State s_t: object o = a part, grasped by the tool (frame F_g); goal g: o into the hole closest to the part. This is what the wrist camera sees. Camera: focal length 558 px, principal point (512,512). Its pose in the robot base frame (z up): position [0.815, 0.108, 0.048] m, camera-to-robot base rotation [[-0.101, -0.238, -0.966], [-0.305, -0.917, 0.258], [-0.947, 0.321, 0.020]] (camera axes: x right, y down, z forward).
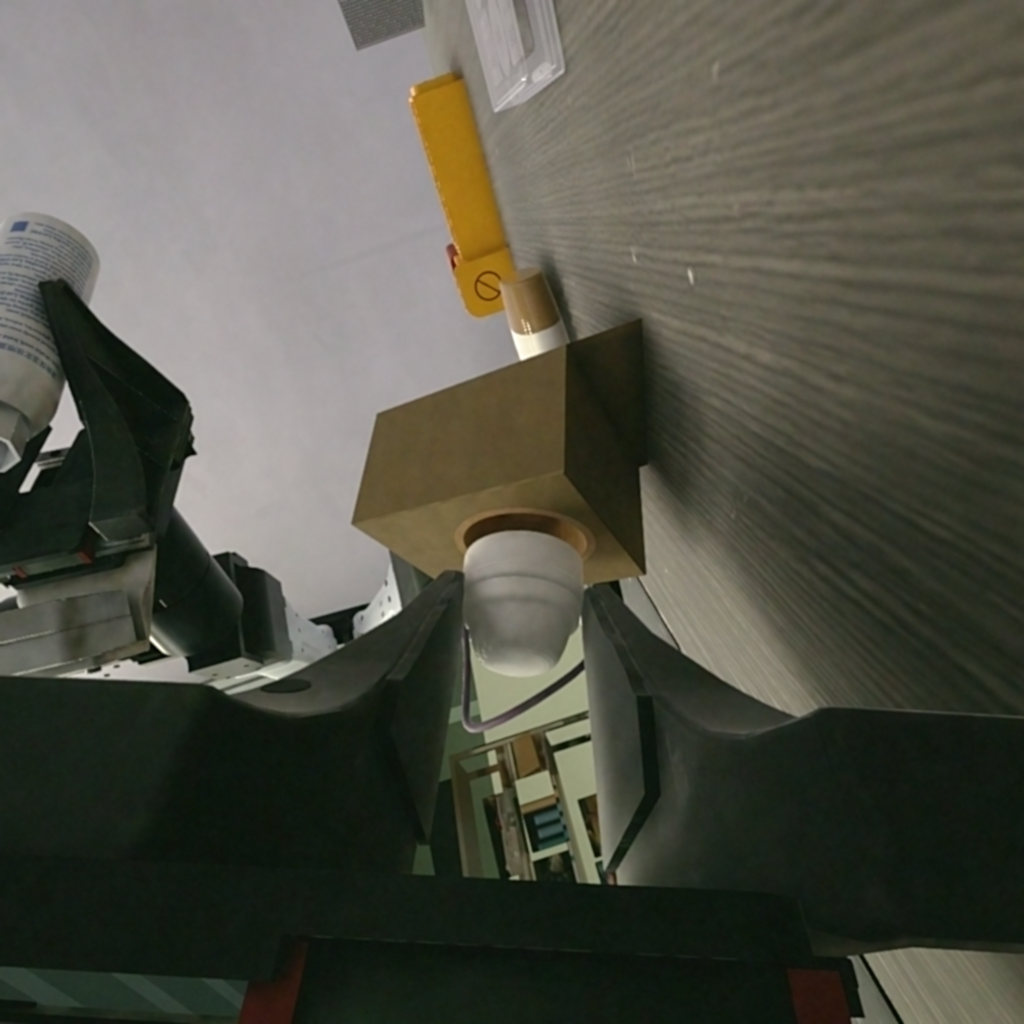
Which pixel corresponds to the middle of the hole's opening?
(524,544)

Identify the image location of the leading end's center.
(523,564)

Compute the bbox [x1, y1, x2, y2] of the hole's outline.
[463, 512, 586, 570]

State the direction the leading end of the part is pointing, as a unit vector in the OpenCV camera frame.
[0.07, -0.79, 0.60]

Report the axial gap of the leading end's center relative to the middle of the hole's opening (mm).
8.3 mm

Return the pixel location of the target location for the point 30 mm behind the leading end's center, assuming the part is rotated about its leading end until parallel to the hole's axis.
(518,669)

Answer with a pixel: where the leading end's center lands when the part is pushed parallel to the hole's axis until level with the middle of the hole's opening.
(524,538)

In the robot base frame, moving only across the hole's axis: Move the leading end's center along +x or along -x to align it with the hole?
-x

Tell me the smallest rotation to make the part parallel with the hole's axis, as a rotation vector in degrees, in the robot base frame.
[0, -2, -6]

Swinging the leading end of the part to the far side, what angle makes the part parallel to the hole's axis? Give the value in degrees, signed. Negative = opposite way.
-7

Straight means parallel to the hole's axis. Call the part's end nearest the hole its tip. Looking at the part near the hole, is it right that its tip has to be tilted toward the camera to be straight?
Yes

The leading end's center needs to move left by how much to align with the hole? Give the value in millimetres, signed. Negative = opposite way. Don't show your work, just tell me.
0.0

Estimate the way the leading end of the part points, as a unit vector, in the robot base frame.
[-0.40, 0.86, -0.30]

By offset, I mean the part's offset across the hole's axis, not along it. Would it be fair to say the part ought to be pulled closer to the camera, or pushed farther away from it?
pushed

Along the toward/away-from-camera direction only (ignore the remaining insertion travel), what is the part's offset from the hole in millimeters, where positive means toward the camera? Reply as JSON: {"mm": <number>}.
{"mm": 3.5}

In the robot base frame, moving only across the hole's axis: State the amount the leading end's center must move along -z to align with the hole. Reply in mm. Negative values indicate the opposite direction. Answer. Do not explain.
-0.7

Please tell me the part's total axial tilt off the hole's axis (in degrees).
7°
